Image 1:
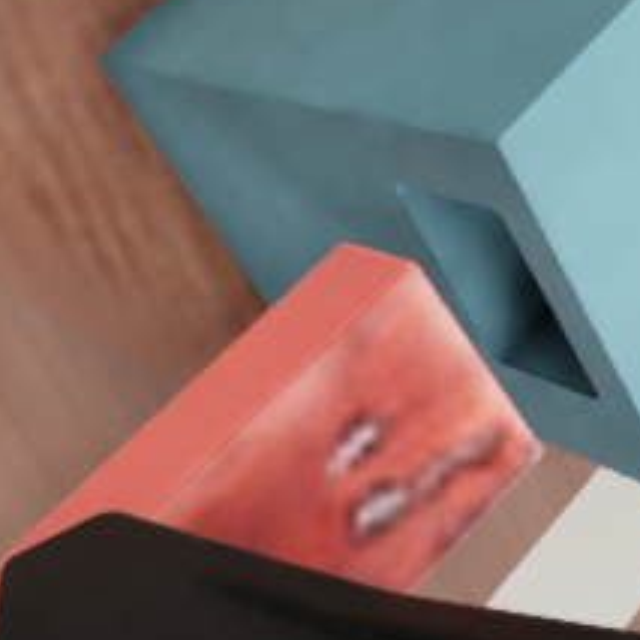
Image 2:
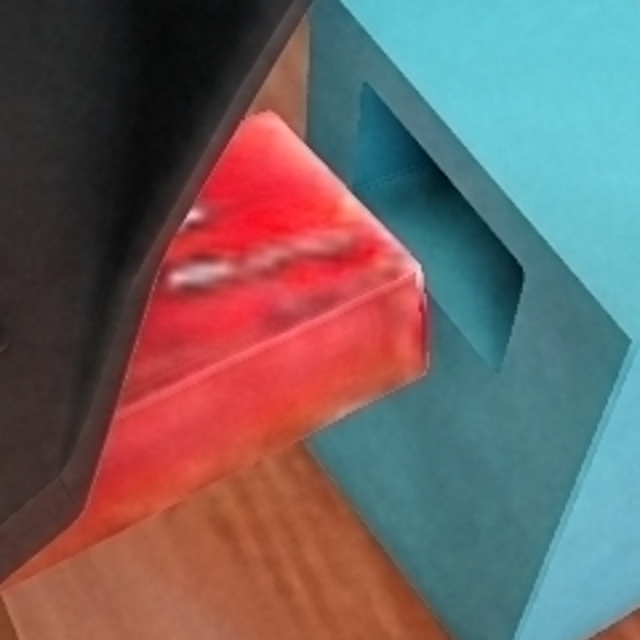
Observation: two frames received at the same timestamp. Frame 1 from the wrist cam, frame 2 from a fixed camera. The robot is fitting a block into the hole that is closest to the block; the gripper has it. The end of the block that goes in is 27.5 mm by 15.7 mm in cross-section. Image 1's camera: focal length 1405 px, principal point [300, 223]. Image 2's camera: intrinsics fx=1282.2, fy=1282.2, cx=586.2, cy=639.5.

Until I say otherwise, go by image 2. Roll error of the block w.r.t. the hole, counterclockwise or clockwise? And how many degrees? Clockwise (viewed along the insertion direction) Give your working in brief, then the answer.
Across its leading end, its midline runs from [282, 165] to [431, 323]
Matched to the hole, that would run from [281, 150] to [431, 336]
So it's rolled about 8° counterclockwise
=> counterclockwise, 8°

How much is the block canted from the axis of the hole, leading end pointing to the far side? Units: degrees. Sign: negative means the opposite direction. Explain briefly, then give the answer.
Leading end at [354, 241]
20 mm back along its center line: [178, 321]
If it were straight, that would be at [177, 311]
The difference has a component of 3.6 px to the far side
At about 3.04 px/mm, that's 3.6 / 3.04 = 1.2 mm
Its rear end leans asin(1.2 / 20) = 3° that way, so its leading end points to the near side
=> -3

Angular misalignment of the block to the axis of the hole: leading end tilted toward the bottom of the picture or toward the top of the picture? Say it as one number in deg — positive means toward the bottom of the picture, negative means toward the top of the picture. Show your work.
Leading end at [354, 241]
20 mm back along its center line: [178, 321]
If it were straight, that would be at [177, 311]
The difference has a component of 9.2 px toward the bottom of the picture
At about 11.06 px/mm, that's 9.2 / 11.06 = 0.8 mm
Its rear end leans asin(0.8 / 20) = 2° that way, so its leading end points toward the top of the picture
=> -2

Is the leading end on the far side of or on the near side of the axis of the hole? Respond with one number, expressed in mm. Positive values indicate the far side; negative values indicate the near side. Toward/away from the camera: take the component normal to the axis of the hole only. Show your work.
Image 2: leading end at [354, 241], hole at [432, 231]
Image 1: leading end at [447, 342], hole at [497, 293]
Let g be the gap along the axis, d the offset away from image 2's camera, and s the offset downward in image 2
s ≈ -2.0 mm
In image 2 it looks 7.8 mm out along the axis: 0.88 g + 0.47 d = 7.8
In image 1 it looks -0.4 mm across the axis (right is positive): -0.97 d + 0.23 s = -0.4
Solving: g = 8.9 mm, d = -0.1 mm
=> -0.1
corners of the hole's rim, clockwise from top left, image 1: [391, 182], [498, 210], [603, 403], [496, 362]
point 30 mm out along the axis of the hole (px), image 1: [313, 495]
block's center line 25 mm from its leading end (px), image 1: [277, 511]
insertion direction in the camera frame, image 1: [0.67, -0.67, 0.33]
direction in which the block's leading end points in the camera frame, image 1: [0.71, -0.65, 0.27]
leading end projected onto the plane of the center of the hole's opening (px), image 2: [425, 213]
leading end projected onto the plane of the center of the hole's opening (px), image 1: [499, 285]

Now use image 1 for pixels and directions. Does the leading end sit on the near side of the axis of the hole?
yes

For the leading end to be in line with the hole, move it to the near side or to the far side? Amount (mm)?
far side, 2.0 mm

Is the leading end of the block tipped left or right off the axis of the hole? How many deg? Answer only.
right, 3°

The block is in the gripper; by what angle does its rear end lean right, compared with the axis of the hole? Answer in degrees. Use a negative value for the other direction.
-3
